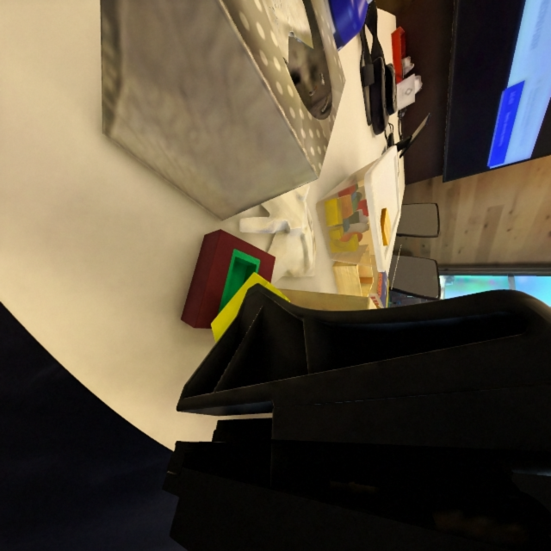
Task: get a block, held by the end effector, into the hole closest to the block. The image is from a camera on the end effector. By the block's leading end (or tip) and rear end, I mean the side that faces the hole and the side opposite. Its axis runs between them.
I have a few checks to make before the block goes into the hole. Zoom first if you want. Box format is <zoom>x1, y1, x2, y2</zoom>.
<zoom>150, 240, 310, 400</zoom>
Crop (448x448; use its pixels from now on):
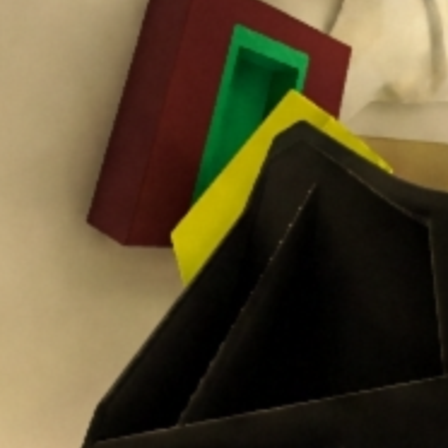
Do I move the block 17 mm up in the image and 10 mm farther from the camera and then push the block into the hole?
Not yet. Swing the block's rear end 19 deg up in the image and 13 deg farther from the camera, pivoting on its leading end. Roll it 19 deg counterclockwise, as seen from its rear end. Then make that move, and push it straight in.
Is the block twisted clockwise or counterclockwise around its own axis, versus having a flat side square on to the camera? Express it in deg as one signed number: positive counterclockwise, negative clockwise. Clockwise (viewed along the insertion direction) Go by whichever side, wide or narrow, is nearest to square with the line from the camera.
17
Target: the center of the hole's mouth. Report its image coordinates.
[254, 131]
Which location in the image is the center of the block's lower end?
[264, 181]
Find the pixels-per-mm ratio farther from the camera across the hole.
2.1
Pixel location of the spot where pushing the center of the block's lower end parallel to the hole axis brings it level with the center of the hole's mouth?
[224, 171]
